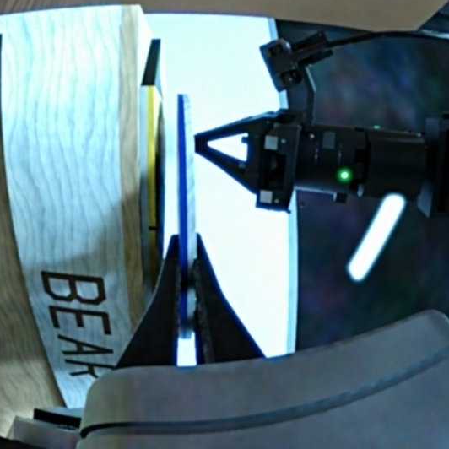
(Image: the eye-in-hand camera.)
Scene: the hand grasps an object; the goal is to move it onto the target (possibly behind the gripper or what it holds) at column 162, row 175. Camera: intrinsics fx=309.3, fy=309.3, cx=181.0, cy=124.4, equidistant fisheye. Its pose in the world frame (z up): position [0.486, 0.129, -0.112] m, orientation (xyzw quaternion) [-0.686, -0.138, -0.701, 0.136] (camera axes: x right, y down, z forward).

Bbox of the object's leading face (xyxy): [176, 95, 179, 337]
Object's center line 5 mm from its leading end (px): (186, 216)
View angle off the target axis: 87.6°
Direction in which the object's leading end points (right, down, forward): [-1.00, 0.00, -0.02]
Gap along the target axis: 9.8 mm
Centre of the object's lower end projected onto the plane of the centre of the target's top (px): (160, 216)
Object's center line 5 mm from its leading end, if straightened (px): (186, 216)
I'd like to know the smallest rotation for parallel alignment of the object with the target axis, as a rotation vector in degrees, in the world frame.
[1, 0, 0]
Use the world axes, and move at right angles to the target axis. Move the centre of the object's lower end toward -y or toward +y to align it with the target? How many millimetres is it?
+y, 27.3 mm
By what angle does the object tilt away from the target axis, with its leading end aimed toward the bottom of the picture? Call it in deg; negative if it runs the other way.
+0.6
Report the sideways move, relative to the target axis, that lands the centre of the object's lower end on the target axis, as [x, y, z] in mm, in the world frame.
[11.5, 27.3, 0.0]
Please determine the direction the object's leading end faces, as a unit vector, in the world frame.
[0.00, -0.01, -1.00]
